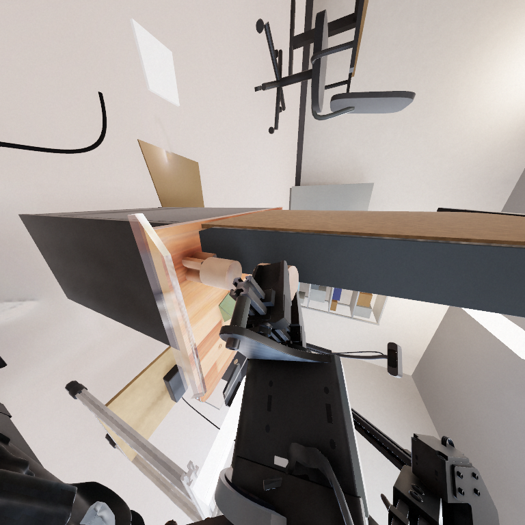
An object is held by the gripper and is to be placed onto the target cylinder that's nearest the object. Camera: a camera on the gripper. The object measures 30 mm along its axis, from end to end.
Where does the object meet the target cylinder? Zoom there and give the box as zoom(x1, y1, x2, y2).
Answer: zoom(210, 210, 310, 310)
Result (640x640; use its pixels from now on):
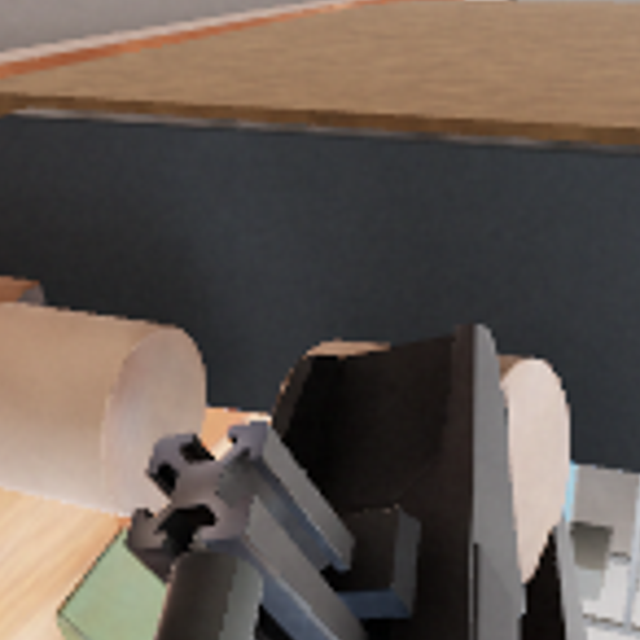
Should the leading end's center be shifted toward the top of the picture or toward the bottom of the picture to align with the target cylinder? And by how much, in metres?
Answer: down, 0.0017 m
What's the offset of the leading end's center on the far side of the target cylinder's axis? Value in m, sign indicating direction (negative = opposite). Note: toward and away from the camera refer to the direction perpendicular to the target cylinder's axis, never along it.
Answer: 0.0002
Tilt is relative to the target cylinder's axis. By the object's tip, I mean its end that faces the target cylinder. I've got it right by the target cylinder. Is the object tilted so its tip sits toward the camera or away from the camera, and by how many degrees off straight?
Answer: Tip away from the camera, 15°
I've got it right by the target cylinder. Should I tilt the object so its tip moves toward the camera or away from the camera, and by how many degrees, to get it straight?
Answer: Tip toward the camera, 15°
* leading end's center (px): [329, 442]
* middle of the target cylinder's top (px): [158, 422]
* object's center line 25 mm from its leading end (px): [489, 468]
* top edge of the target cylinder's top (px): [178, 326]
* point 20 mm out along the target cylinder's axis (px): [278, 445]
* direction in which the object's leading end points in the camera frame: [-0.81, -0.07, 0.58]
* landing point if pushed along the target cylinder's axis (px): [161, 411]
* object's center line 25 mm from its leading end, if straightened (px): [504, 474]
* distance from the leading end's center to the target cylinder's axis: 0.0018 m
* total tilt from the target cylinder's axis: 15 deg
